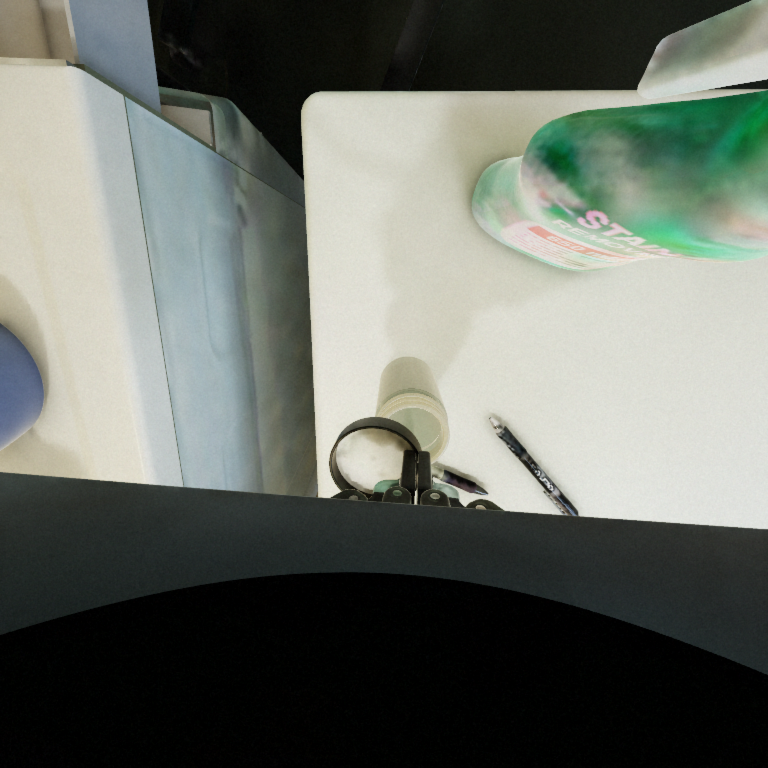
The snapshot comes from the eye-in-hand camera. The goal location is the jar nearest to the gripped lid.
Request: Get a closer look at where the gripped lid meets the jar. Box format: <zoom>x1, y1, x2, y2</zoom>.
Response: <zoom>290, 330, 510, 550</zoom>
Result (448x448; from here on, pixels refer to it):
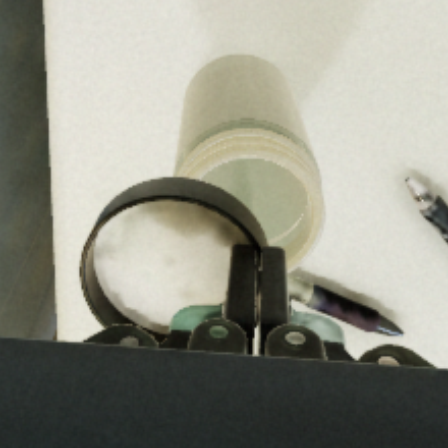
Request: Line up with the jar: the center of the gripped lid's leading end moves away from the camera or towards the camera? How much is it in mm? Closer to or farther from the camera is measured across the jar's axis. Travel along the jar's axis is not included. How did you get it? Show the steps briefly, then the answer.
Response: Leading end at (179, 257), jar at (249, 219)
Gap along the axis ≈ 7.6 mm
Pushed straight on, it lands at (180, 244)
Its miss has a component of 25.3 px away from the camera
Scale that way ≈ 3.09 px/mm
Offset = 25.3 / 3.09 = 8.2 mm
Answer: towards, 8.2 mm
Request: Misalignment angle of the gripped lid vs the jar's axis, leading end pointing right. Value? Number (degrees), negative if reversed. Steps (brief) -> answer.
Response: Leading end at (179, 257)
10 mm back along its center line: (175, 275)
If it were straight, that would be at (178, 275)
The difference has a component of 3.0 px left
At about 3.69 px/mm, that's 3.0 / 3.69 = 0.8 mm
Its tail end leans asin(0.8 / 10) = 5° that way, so its leading end points right
Answer: 5
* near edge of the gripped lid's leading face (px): (177, 173)
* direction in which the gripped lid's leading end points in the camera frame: [0.11, -0.31, 0.94]
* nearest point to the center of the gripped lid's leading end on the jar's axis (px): (251, 231)
